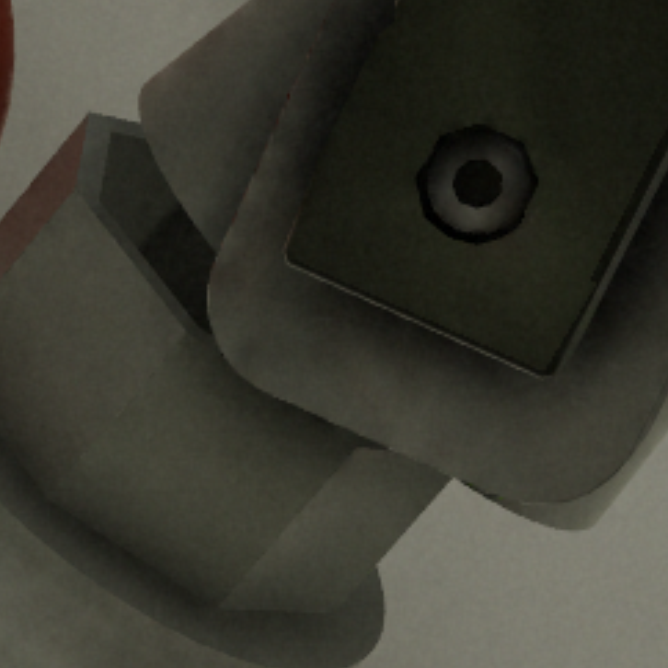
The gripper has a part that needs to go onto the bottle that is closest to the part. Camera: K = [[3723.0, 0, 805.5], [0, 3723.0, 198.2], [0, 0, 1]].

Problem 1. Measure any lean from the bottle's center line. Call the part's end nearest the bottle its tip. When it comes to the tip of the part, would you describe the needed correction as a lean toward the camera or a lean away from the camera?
Away

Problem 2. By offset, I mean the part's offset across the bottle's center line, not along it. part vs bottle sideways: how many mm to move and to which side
4 mm, left

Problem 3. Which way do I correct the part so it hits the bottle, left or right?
left

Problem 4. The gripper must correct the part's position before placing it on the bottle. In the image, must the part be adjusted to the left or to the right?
To the left

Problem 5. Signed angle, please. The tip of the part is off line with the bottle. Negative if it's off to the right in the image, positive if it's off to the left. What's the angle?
4.1°
